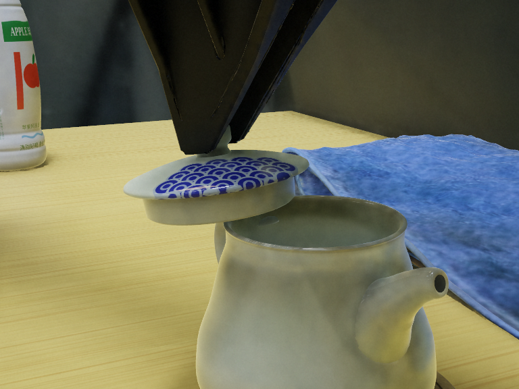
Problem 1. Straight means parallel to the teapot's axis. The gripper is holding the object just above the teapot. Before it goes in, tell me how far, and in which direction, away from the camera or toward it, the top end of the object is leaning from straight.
3 degrees, away from the camera
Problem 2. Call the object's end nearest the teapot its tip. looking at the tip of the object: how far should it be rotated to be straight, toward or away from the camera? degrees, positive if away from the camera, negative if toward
+3°
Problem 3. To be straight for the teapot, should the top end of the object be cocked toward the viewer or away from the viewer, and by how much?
Toward the viewer, 3°
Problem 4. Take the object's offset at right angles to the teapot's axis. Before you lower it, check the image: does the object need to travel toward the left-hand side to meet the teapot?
No
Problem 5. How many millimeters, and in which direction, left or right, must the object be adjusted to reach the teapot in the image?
32 mm, right
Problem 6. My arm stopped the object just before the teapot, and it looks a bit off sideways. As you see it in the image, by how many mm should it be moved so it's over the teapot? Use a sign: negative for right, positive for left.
-32 mm
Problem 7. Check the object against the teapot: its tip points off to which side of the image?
Right
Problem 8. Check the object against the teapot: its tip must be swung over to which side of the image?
Left
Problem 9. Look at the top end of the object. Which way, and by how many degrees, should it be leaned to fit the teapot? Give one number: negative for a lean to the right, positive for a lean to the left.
-6°
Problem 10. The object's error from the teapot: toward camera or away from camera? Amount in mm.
Away from camera, 2 mm.
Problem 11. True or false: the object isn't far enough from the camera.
False
